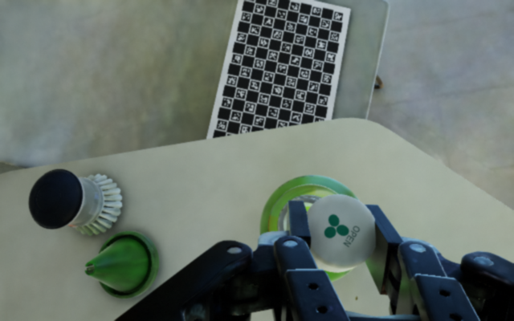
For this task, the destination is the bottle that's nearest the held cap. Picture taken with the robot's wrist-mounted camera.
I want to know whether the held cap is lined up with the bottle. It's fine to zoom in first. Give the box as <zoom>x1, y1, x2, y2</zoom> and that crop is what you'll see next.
<zoom>260, 151, 430, 321</zoom>
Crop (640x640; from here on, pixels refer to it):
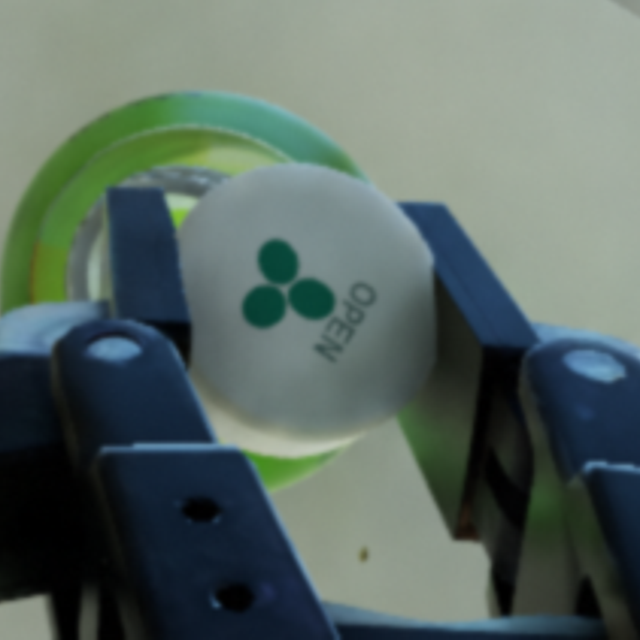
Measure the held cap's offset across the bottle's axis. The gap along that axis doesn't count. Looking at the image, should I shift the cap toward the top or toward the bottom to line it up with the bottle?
Shift it toward the top of the image.
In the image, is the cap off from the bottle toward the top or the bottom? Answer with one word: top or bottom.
bottom
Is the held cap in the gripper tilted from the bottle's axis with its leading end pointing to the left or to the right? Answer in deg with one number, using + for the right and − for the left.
-10
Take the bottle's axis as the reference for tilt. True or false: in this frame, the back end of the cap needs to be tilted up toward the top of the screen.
False
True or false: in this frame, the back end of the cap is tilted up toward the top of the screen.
True
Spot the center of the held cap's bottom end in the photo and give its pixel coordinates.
[276, 325]
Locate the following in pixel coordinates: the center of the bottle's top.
[169, 276]
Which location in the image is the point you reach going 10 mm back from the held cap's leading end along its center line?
[291, 308]
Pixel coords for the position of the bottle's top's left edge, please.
[69, 277]
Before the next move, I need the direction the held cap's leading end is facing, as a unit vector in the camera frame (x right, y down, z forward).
[0.02, 0.37, 0.93]
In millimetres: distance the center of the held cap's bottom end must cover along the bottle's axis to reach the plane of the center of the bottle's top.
Unclear when looking along the axis: about 0 to 16 mm. A look from the side would help.
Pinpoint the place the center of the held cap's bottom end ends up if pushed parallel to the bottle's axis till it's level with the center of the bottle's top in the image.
[276, 325]
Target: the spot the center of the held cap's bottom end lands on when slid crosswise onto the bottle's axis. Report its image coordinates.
[165, 274]
